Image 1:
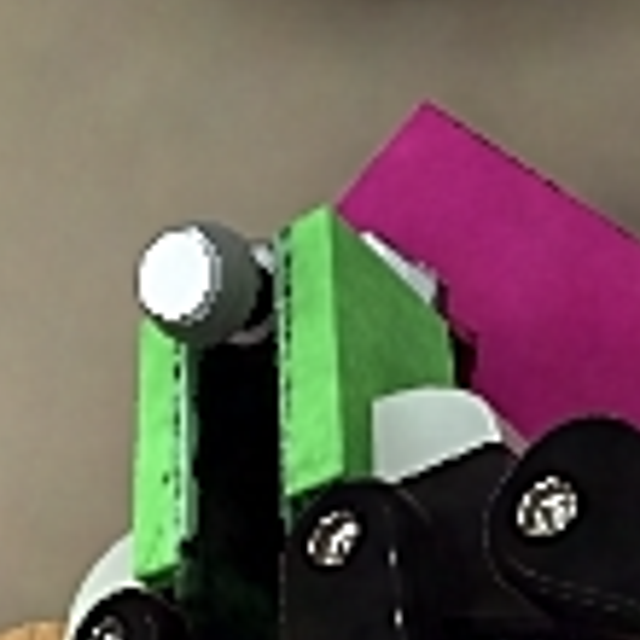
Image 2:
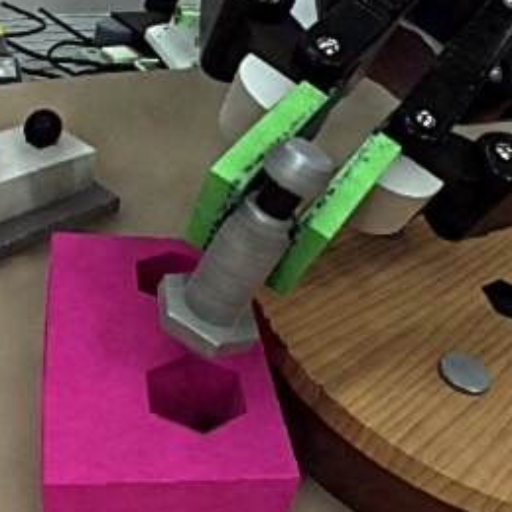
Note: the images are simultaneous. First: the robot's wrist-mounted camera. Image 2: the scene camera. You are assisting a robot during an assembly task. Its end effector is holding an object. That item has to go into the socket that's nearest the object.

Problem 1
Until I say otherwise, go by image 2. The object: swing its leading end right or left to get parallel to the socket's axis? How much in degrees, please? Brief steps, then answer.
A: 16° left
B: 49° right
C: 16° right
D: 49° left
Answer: Leading end at (200, 323)
30 mm back along its center line: (278, 199)
If it were straight, that would be at (232, 185)
The difference has a component of 47.9 px right
At about 5.9 px/mm, that's 47.9 / 5.9 = 8.1 mm
Its upper end leans asin(8.1 / 30) = 16° that way, so its leading end points left
So: C
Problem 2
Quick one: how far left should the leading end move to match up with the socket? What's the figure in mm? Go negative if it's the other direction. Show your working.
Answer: Leading end at (200, 323), socket at (195, 391)
Gap along the axis ≈ 16.4 mm
Pushed straight in, it lands at (188, 385)
Its miss has a component of 8.4 px left
Scale that way ≈ 4.82 px/mm
Offset = 8.4 / 4.82 = 1.7 mm
So: -1.7
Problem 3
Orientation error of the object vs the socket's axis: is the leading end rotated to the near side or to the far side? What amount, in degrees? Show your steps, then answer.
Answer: If it were straight, the object would be seen about 52° from end-on
It's seen about 55° from end-on
Its upper end leans 55 - 52 = 3° to the far side, so its leading end points to the near side
So: 3° to the near side
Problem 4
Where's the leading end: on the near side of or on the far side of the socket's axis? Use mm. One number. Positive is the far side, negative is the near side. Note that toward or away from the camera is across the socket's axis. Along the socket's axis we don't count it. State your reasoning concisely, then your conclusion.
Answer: Image 2: leading end at (200, 323), socket at (195, 391)
Image 1: leading end at (376, 330), socket at (395, 372)
Let g be the gap along the axis, d the offset away from image 2's camera, and s the offset to the right in image 2
s ≈ -1.7 mm
In image 2 it looks 12.9 mm out along the axis: 0.72 g + 0.69 d + 0.01 s = 12.9
In image 1 it looks 5.1 mm out along the axis: 0.4 g - 0.91 d + 0.09 s = 5.1
Solving: g = 16.5 mm, d = 1.5 mm
So: 1.5
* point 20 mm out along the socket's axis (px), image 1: (348, 319)
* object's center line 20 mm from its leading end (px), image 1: (286, 306)
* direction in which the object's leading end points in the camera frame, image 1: [0.46, 0.27, 0.85]
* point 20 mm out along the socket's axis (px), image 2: (211, 315)
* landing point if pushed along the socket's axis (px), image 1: (413, 372)
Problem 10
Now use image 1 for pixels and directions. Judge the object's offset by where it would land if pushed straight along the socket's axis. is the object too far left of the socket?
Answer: no
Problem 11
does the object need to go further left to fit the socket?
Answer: yes
